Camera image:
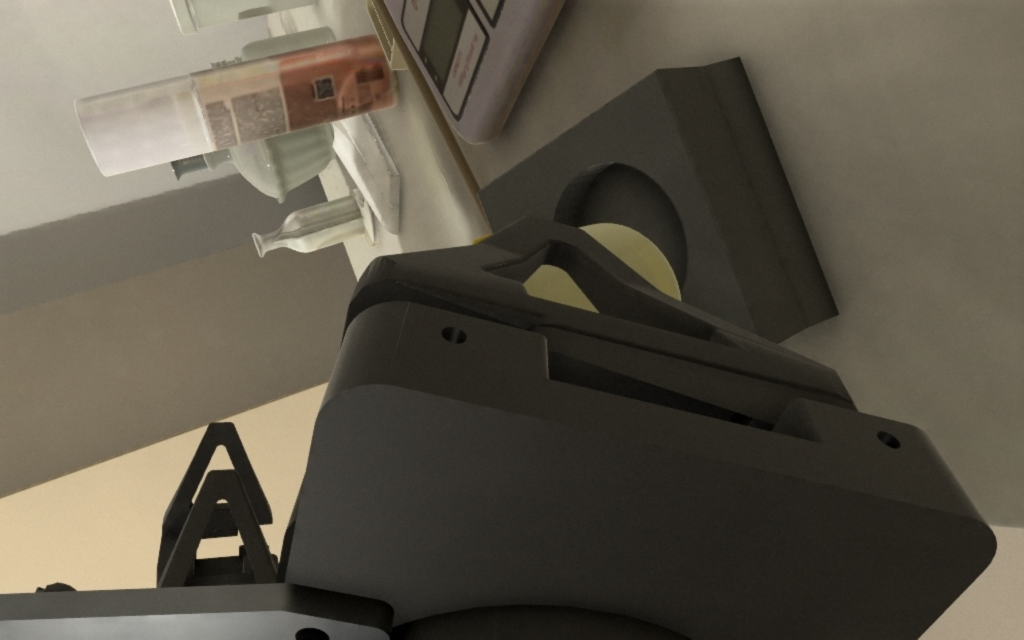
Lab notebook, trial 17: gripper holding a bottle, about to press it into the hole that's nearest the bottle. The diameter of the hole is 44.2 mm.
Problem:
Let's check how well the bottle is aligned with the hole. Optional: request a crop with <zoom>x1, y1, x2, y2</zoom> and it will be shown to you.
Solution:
<zoom>460, 80, 910, 530</zoom>
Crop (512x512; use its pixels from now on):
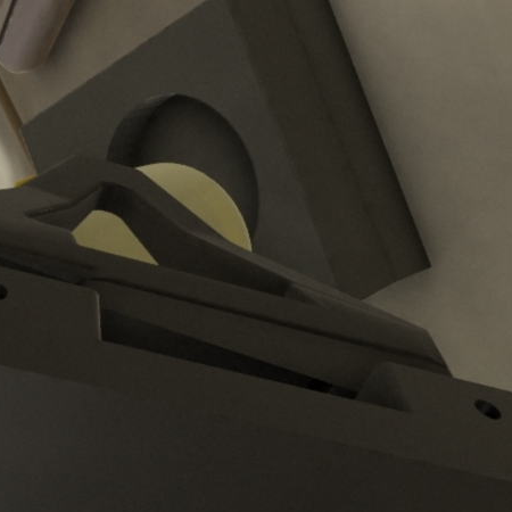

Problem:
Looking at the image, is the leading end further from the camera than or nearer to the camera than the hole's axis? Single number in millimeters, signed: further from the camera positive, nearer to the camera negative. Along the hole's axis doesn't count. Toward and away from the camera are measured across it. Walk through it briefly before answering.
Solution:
Leading end at (177, 250), hole at (175, 192)
Gap along the axis ≈ 6.0 mm
Pushed straight in, it lands at (194, 244)
Its miss has a component of 0.9 px nearer to the camera
Scale that way ≈ 3.38 px/mm
Offset = 0.9 / 3.38 = 0.3 mm
=> -0.3

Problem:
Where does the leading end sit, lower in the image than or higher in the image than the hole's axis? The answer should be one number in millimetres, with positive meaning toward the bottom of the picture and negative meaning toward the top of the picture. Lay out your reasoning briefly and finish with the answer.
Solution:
Leading end at (177, 250), hole at (175, 192)
Gap along the axis ≈ 6.0 mm
Pushed straight in, it lands at (194, 244)
Its miss has a component of 55.2 px toward the bottom of the picture
Scale that way ≈ 4.37 px/mm
Offset = 55.2 / 4.37 = 12.6 mm
=> +12.6

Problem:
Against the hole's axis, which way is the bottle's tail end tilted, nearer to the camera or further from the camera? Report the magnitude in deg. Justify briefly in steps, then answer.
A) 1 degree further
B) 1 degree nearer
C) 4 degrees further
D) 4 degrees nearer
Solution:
Leading end at (177, 250)
10 mm back along its center line: (151, 259)
If it were straight, that would be at (148, 260)
The difference has a component of 2.4 px nearer to the camera
At about 3.39 px/mm, that's 2.4 / 3.39 = 0.7 mm
Its tail end leans asin(0.7 / 10) = 4° that way, so its leading end points further from the camera
=> D

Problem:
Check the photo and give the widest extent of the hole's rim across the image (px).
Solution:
194 px

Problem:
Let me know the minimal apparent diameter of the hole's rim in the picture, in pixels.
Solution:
150 px

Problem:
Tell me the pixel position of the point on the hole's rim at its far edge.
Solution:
(111, 216)

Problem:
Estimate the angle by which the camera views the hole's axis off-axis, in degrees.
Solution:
40 degrees

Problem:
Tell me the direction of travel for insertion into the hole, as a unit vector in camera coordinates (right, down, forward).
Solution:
[0.72, -0.25, 0.65]

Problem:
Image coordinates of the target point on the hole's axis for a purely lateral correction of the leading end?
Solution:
(159, 197)
